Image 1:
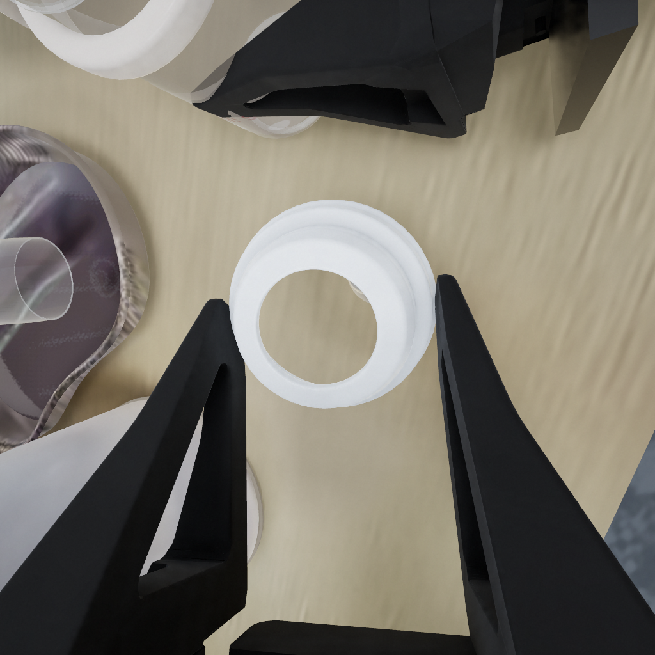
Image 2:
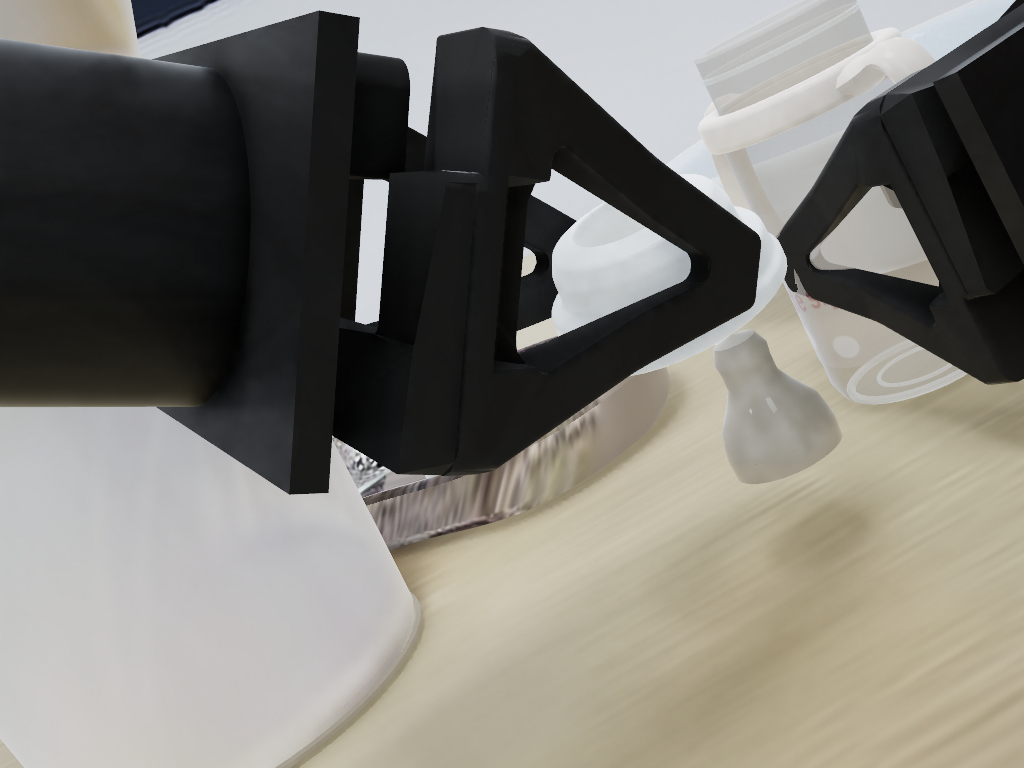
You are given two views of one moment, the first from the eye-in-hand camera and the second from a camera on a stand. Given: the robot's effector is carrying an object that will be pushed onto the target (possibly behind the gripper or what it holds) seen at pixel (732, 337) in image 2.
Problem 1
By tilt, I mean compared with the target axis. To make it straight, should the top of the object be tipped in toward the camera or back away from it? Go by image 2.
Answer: It should be tipped 12 degrees back away from the camera.
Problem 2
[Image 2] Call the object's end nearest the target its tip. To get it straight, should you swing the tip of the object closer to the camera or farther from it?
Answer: closer
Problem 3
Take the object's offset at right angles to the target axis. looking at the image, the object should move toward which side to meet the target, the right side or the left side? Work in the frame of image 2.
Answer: the right side
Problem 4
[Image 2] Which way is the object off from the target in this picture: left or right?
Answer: left
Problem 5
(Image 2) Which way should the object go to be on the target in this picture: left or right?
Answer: right
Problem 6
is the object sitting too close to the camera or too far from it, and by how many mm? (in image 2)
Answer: too far from the camera, 1 mm
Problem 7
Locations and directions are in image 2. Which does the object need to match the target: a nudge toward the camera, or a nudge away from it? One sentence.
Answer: It needs a nudge toward the camera.
